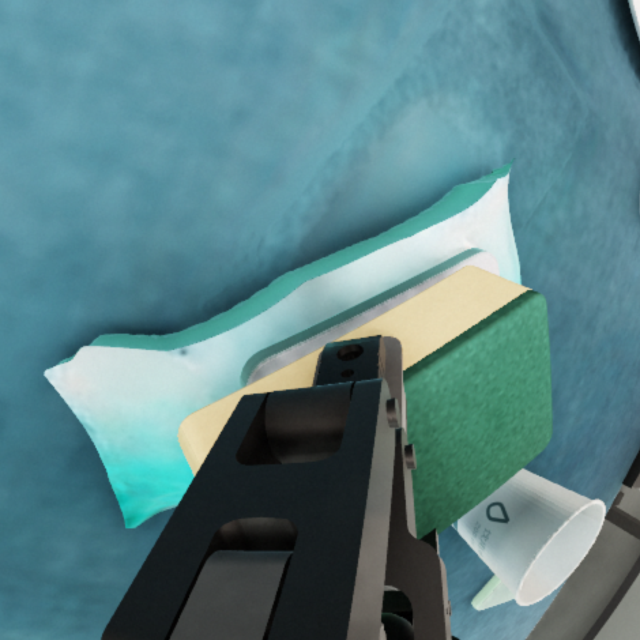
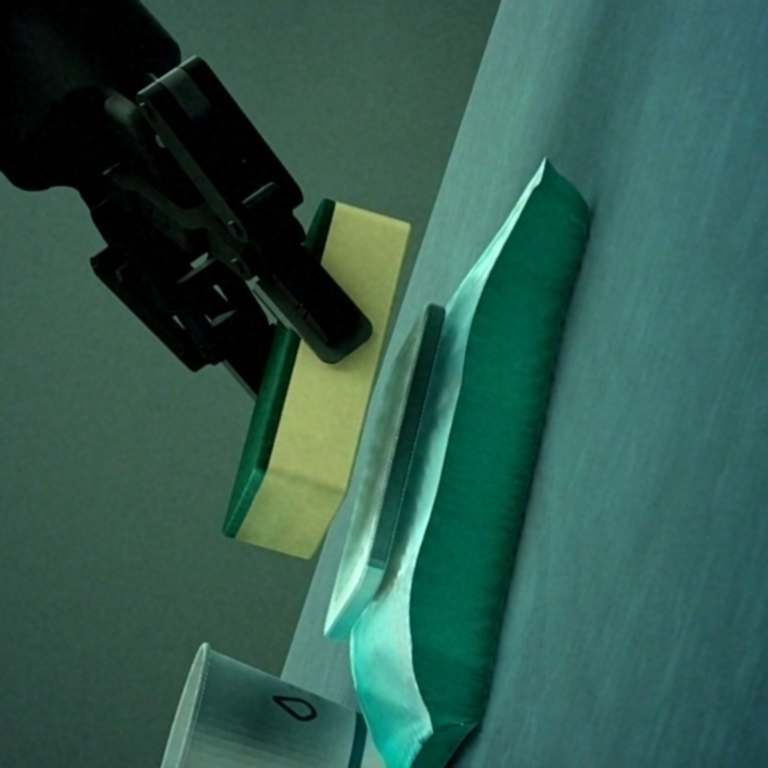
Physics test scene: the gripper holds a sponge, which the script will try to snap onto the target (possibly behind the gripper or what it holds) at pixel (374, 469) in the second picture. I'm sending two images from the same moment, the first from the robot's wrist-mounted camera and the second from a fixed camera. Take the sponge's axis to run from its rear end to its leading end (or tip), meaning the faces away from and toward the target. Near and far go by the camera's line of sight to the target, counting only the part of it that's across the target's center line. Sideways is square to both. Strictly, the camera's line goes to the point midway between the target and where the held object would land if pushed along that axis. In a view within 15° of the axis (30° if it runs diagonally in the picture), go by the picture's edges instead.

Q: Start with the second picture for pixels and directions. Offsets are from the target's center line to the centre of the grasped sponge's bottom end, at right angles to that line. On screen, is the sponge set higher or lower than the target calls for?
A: higher
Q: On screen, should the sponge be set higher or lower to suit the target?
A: lower
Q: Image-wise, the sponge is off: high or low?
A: High
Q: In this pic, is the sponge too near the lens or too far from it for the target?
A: Too far
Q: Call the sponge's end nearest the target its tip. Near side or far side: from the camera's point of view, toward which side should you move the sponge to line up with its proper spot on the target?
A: Near side
